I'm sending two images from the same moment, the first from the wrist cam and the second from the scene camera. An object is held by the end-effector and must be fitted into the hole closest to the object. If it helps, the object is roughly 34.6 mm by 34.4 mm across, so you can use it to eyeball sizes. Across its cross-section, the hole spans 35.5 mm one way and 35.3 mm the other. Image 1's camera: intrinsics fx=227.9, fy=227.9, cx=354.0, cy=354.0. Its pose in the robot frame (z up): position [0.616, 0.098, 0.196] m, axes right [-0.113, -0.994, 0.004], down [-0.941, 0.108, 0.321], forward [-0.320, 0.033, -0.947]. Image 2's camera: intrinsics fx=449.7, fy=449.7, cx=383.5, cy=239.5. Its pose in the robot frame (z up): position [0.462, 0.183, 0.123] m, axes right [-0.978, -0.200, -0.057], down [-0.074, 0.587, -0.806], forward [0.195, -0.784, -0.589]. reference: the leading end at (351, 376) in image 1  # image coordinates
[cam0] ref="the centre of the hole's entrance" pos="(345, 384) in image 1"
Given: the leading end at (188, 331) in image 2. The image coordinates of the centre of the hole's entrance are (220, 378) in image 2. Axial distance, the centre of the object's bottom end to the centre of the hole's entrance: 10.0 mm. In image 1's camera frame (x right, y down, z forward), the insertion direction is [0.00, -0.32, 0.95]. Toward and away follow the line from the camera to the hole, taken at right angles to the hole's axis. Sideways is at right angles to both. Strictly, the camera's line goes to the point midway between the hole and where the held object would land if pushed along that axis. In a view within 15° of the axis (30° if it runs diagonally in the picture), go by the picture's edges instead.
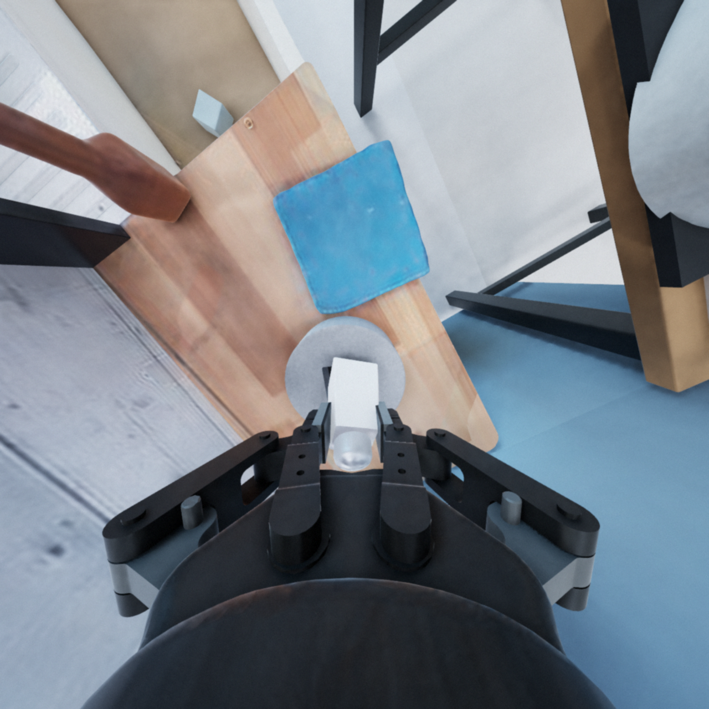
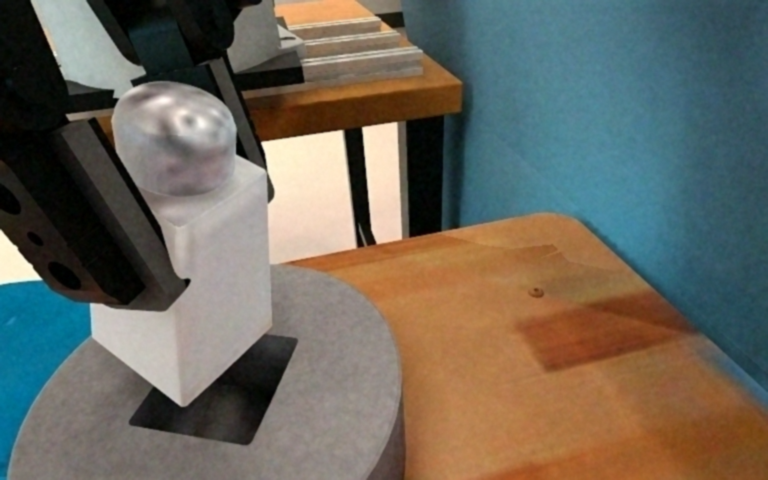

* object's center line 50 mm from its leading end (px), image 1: (351, 430)
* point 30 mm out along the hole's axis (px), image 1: (343, 402)
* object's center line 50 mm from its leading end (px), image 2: (179, 195)
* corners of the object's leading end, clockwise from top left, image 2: (90, 337), (191, 269), (273, 326), (184, 411)
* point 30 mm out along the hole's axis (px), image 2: (187, 302)
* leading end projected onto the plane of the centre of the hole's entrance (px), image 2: (198, 354)
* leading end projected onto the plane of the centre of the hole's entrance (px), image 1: (351, 371)

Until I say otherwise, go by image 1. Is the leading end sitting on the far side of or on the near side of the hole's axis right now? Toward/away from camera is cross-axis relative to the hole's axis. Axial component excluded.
near side

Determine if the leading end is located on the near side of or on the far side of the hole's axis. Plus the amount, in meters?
near side, 0.012 m

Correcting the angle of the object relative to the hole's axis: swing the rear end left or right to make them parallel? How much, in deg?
left, 1 degree

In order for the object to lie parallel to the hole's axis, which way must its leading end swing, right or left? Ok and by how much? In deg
right, 1 degree

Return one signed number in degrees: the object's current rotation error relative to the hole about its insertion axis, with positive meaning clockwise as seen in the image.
18

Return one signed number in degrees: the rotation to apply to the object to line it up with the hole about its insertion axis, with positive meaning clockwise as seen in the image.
-18

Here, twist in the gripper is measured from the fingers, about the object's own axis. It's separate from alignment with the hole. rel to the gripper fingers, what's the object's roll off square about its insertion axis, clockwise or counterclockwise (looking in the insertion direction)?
clockwise

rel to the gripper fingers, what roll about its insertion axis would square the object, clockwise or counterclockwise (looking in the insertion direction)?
counterclockwise

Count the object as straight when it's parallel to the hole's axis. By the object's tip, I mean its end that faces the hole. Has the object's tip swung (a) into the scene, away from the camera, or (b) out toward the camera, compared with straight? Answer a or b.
b

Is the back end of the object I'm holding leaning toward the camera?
No.

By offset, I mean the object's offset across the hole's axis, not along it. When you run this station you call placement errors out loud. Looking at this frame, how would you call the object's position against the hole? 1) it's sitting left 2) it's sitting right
2

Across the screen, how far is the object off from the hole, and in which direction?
5 mm to the right

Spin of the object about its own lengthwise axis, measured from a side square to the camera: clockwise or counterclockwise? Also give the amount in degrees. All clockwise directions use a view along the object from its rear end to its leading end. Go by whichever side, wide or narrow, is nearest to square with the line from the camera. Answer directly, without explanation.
clockwise, 11 degrees

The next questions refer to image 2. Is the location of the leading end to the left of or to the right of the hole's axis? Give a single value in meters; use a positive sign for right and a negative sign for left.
-0.003

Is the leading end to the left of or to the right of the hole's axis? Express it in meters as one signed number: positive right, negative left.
-0.003
